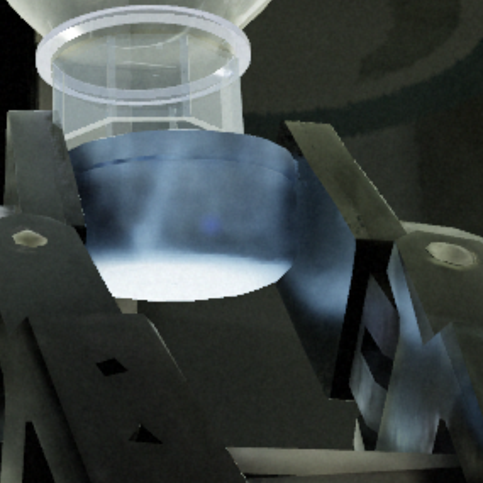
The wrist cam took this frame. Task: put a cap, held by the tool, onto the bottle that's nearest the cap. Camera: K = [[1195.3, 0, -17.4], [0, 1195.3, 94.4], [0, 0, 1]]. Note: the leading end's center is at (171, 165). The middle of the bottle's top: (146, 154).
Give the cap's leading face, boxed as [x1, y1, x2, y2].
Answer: [52, 126, 293, 198]
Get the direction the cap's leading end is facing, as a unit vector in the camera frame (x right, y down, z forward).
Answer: [0.02, -0.93, 0.36]
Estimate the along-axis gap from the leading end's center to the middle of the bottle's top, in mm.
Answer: 1.6 mm
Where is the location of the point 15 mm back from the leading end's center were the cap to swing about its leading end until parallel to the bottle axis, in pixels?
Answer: (174, 272)
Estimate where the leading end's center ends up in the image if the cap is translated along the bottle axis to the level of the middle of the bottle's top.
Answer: (170, 154)
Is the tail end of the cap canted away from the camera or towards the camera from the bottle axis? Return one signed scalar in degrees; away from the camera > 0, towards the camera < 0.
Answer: 3
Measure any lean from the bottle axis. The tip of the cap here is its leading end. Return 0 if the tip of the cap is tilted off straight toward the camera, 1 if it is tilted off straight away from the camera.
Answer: 0
